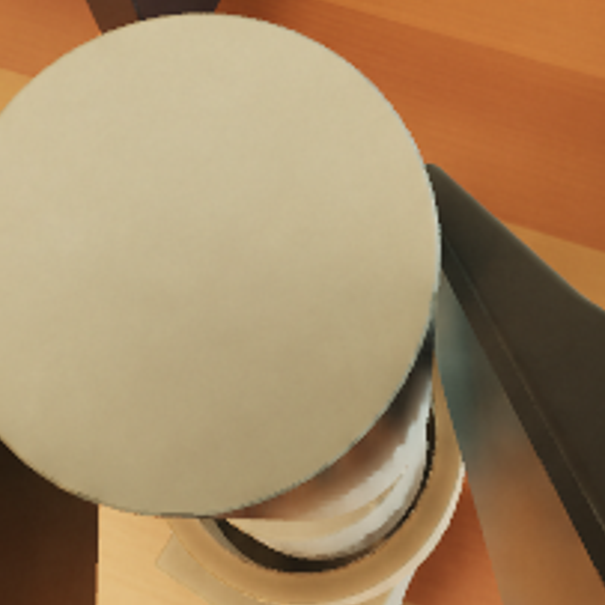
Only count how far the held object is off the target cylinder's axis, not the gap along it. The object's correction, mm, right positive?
-1.5 mm
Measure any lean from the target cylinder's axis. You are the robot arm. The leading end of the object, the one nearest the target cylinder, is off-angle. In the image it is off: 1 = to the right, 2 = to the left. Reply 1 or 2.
2
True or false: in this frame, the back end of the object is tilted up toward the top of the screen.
False
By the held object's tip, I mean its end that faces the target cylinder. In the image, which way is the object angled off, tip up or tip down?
Tip up
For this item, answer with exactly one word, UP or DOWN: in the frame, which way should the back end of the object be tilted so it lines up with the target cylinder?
UP
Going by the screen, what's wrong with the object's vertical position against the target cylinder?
It's high
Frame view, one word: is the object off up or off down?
up
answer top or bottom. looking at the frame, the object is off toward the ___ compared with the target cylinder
top
